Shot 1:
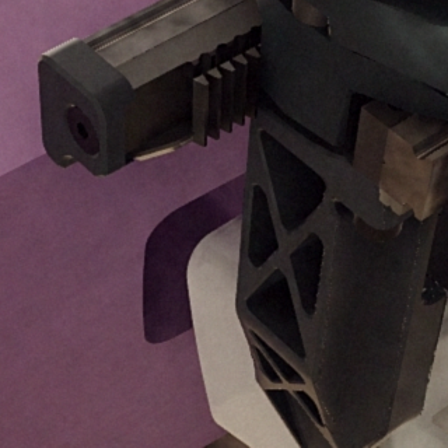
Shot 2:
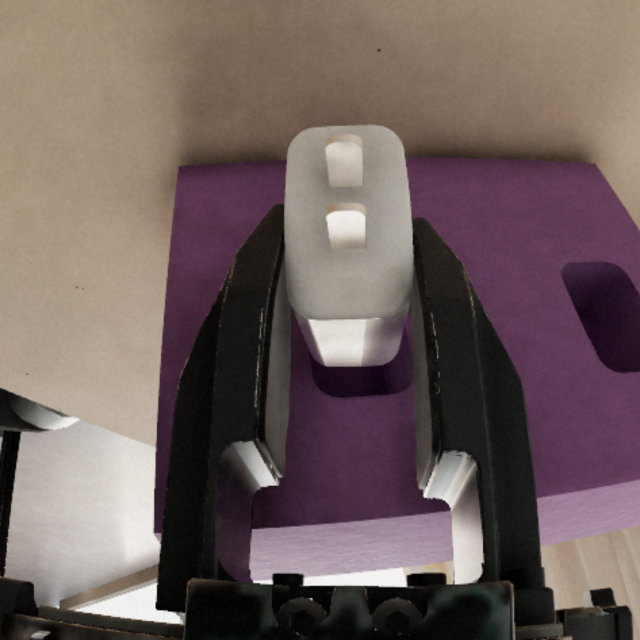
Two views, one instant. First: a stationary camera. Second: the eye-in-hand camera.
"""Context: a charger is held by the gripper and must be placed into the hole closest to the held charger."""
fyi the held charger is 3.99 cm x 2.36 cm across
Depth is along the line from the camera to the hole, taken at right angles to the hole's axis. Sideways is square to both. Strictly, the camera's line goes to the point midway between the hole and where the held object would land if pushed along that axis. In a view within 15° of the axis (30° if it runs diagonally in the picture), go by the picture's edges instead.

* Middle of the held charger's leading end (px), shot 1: [250, 313]
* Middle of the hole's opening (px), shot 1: [210, 258]
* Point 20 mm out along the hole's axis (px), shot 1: [278, 349]
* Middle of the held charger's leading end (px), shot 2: [352, 289]
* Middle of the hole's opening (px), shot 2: [355, 327]
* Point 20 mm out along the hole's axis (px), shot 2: [363, 274]
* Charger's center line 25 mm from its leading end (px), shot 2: [350, 253]
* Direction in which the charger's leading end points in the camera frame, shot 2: [0.09, 0.24, 0.97]
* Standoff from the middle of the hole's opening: 10 mm
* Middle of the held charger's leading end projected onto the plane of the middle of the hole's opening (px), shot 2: [349, 316]
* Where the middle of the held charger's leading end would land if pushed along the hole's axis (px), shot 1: [215, 266]
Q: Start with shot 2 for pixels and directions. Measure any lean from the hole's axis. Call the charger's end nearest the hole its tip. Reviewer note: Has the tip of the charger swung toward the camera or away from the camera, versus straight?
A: The tip has swung 25° away from the camera.
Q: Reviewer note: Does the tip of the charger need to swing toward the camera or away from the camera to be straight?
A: The tip needs to swing 25° toward the camera.
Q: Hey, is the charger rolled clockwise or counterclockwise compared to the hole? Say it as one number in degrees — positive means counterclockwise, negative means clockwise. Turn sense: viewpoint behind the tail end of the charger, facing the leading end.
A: -6
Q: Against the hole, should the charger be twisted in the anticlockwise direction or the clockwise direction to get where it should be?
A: anticlockwise
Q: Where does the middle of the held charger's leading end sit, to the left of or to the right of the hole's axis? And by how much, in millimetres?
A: 2 mm left
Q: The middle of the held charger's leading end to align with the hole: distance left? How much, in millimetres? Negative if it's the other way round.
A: -2
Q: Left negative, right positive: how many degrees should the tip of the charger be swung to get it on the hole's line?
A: -3°
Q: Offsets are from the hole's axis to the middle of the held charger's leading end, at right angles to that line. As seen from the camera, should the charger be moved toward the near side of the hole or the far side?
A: near
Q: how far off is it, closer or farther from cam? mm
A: farther, 4 mm
